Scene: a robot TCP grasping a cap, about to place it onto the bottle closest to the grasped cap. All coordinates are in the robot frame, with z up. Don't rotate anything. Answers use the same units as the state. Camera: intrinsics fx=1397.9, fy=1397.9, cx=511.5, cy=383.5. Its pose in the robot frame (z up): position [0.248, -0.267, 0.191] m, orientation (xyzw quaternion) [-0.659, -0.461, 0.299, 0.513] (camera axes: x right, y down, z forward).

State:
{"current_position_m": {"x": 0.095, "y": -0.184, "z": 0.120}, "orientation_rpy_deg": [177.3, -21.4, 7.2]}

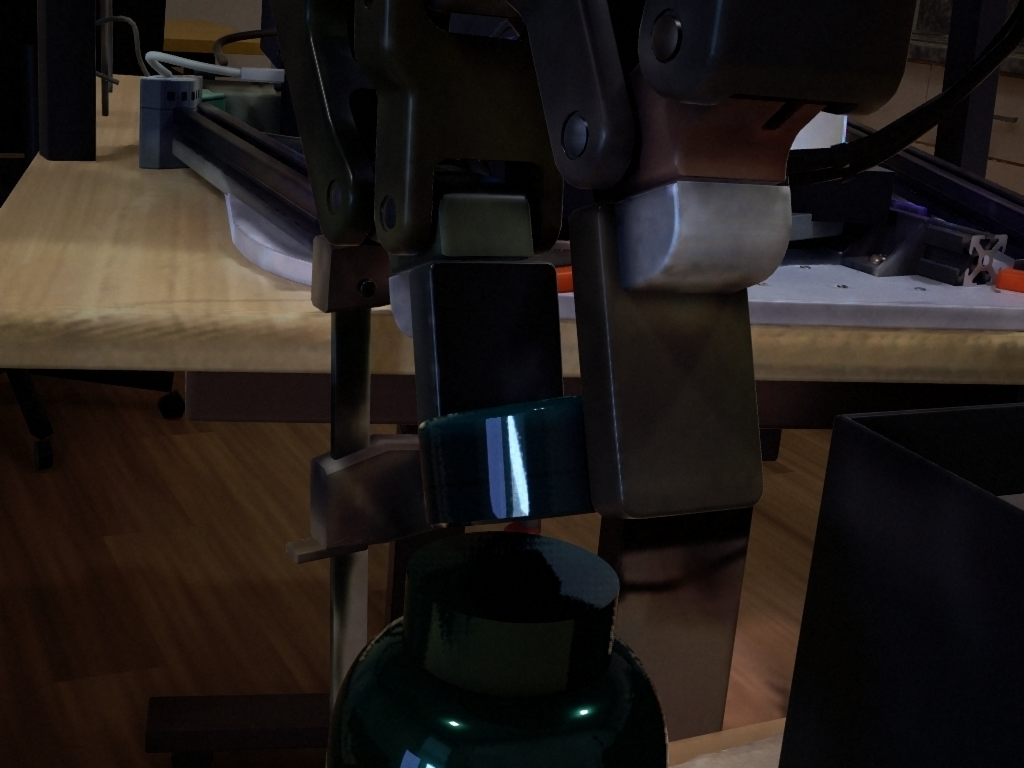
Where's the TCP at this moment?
{"x": 0.095, "y": -0.184, "z": 0.120}
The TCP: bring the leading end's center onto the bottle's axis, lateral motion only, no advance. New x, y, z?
{"x": 0.084, "y": -0.187, "z": 0.120}
